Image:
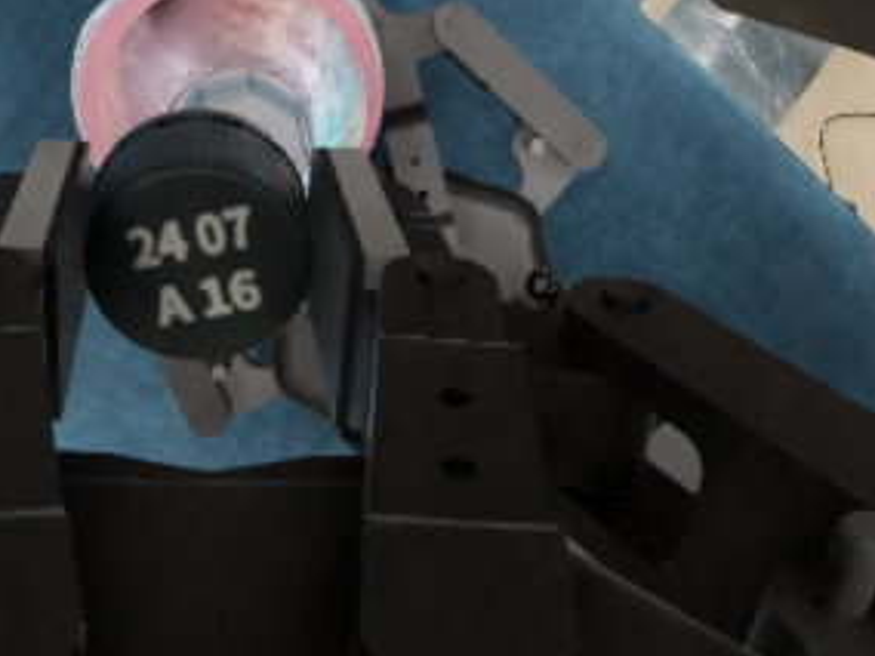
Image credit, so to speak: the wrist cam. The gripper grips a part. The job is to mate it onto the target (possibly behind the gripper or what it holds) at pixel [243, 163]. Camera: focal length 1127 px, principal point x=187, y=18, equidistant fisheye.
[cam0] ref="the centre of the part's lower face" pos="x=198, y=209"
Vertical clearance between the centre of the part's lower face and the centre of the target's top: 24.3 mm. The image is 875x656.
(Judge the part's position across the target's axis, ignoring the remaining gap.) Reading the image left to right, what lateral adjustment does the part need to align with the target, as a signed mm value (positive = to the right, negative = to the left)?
+7.8 mm

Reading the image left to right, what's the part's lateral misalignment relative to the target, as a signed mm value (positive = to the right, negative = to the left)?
-7.8 mm

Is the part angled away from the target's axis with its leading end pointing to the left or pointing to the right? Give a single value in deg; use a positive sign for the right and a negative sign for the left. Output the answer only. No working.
+2

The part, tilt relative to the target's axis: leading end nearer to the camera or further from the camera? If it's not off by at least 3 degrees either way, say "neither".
Nearer

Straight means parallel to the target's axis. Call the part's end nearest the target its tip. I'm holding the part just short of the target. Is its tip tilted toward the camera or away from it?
Toward the camera.

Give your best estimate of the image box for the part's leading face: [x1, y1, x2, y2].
[90, 107, 306, 303]

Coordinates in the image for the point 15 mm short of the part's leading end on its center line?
x=198, y=256

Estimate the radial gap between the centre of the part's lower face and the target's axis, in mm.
7.9 mm
